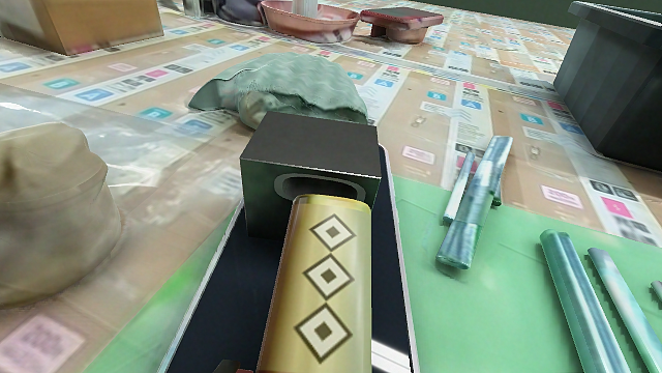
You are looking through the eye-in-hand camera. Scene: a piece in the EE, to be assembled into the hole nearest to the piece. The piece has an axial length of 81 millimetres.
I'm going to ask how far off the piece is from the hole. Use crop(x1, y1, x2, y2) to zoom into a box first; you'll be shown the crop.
crop(230, 73, 530, 373)
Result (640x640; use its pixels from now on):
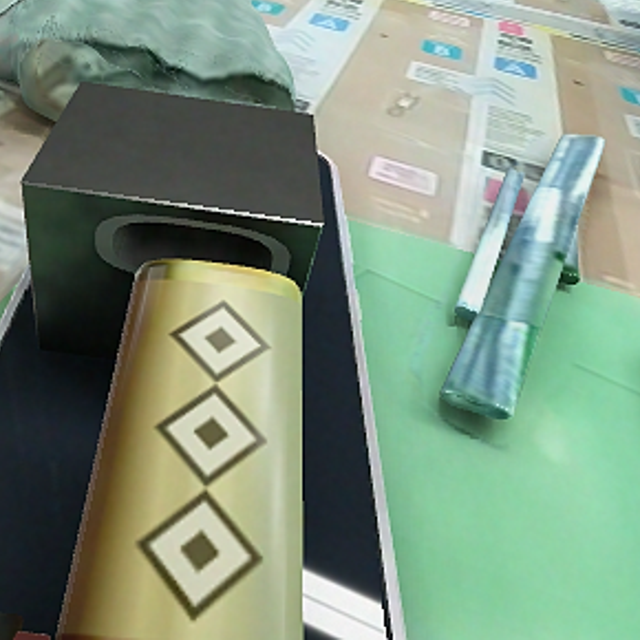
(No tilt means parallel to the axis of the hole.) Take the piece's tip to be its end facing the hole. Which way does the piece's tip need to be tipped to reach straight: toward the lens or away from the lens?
Away from the lens, by 10.4°.
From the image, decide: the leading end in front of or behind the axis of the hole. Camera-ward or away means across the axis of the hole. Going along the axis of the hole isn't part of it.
in front
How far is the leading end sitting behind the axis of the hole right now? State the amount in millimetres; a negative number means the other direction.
-6.1
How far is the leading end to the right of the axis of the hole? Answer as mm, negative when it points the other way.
4.8
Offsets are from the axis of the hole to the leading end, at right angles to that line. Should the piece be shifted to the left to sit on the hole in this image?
Yes
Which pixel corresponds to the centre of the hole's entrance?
(192,253)
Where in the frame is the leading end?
(219,278)
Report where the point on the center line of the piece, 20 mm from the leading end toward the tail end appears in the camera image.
(205,404)
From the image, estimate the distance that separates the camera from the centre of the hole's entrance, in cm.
10.3 cm
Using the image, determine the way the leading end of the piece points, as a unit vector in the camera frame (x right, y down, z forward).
[0.09, -0.75, 0.65]
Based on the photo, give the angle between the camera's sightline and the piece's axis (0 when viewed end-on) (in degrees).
52.5°
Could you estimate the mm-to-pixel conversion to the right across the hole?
6.0
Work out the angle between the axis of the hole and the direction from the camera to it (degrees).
40.1°
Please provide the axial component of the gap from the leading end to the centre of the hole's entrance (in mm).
12.1 mm
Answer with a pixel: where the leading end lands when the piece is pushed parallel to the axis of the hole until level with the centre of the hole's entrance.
(224,229)
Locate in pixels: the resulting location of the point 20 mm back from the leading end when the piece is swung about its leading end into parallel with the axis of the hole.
(206,388)
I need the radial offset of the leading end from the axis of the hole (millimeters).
7.7 mm
